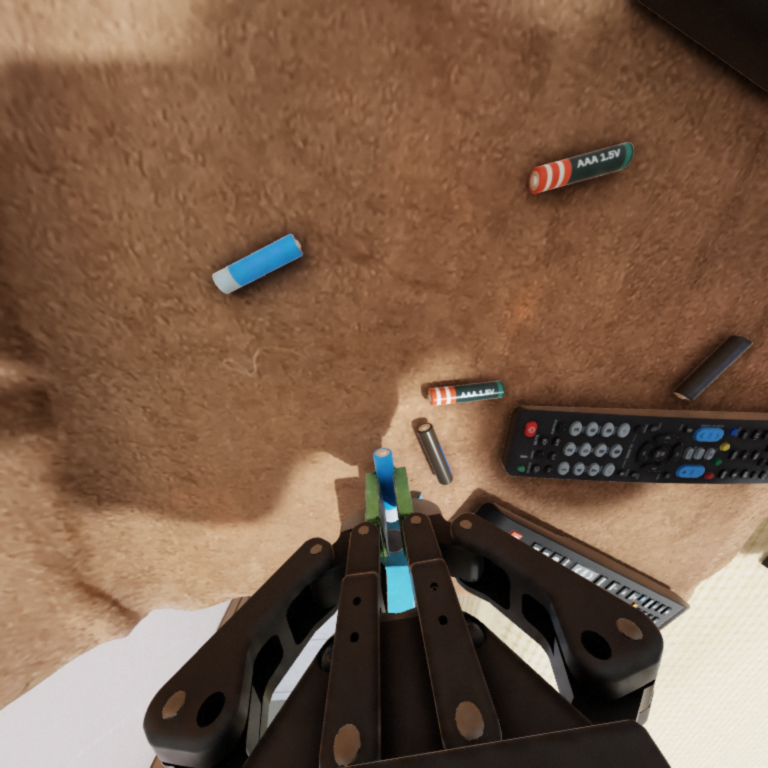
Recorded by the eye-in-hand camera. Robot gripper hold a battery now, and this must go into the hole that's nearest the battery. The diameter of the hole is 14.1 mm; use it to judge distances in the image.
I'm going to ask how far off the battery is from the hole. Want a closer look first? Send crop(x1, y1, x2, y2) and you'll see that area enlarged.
crop(310, 450, 450, 590)
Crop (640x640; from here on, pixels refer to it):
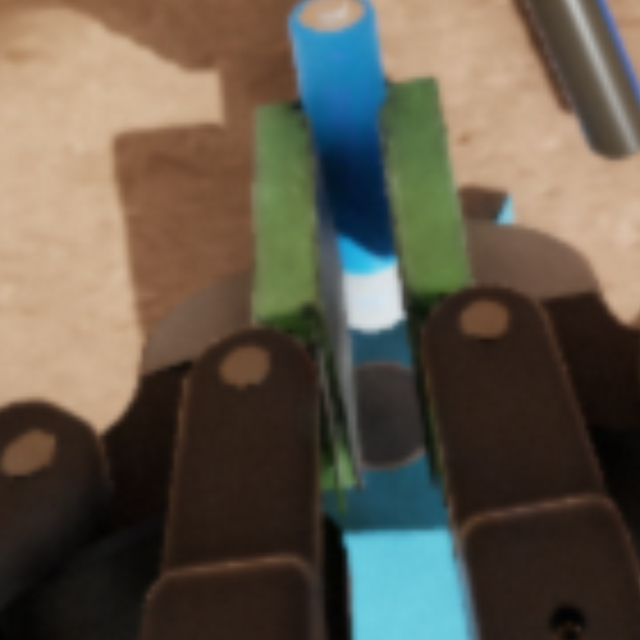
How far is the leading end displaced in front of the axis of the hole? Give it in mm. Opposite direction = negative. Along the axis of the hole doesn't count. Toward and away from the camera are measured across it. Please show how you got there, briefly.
Leading end at (374, 301), hole at (380, 413)
Gap along the axis ≈ 9.3 mm
Pushed straight in, it lands at (377, 355)
Its miss has a component of 57.2 px away from the viewer
Scale that way ≈ 6.65 px/mm
Offset = 57.2 / 6.65 = 8.6 mm
=> -8.6
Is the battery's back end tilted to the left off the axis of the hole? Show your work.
Leading end at (374, 301)
30 mm back along its center line: (345, 105)
If it were straight, that would be at (361, 108)
The difference has a component of 16.3 px to the left
At about 8.21 px/mm, that's 16.3 / 8.21 = 2.0 mm
Its back end leans asin(2.0 / 30) = 4° that way, so its leading end points to the right
=> yes
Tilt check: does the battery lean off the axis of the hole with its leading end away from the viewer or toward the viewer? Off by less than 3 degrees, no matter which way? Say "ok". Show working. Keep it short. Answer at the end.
If it were straight, the battery would be seen about 45° from end-on
It's seen about 46° from end-on
Its back end leans 46 - 45 = 1° away from the viewer, so its leading end points toward the viewer
=> ok
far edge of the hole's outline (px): (377, 365)
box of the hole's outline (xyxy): [323, 365, 436, 464]
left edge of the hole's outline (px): (323, 416)
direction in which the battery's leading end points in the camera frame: [0.13, 0.94, 0.30]
